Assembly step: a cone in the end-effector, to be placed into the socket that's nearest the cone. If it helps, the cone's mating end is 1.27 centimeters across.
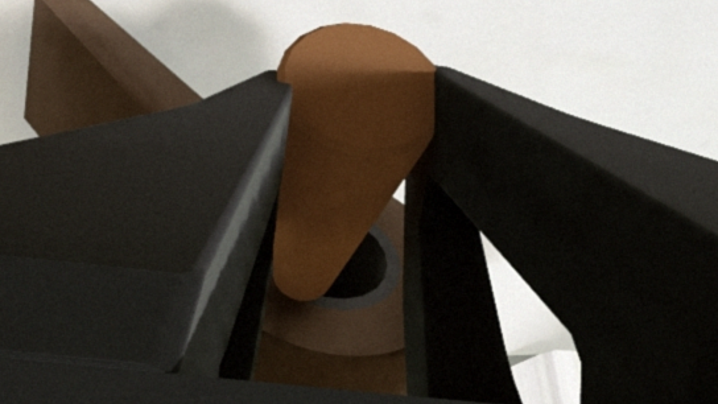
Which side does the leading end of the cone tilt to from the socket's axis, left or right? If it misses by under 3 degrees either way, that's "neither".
neither
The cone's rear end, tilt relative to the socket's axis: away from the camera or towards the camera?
towards
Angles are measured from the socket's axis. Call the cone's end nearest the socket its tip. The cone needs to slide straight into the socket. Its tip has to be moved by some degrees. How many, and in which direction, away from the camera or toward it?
15.9 degrees, toward the camera.
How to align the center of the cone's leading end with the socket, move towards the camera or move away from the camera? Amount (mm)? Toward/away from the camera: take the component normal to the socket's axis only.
8.0 mm away
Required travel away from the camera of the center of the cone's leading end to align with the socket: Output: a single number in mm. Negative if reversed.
8.0
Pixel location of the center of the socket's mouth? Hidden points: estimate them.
(328, 252)
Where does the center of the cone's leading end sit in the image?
(301, 279)
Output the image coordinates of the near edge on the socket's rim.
(314, 294)
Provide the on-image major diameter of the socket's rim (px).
122
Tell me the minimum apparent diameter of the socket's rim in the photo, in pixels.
82
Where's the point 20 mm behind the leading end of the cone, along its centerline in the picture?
(328, 194)
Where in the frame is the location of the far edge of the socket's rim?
(340, 215)
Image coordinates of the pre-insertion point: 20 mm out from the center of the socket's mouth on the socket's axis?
(368, 140)
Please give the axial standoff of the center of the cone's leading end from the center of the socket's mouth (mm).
1.3
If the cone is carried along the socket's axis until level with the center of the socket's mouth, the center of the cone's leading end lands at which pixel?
(298, 285)
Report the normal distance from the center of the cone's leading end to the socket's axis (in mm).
8.4
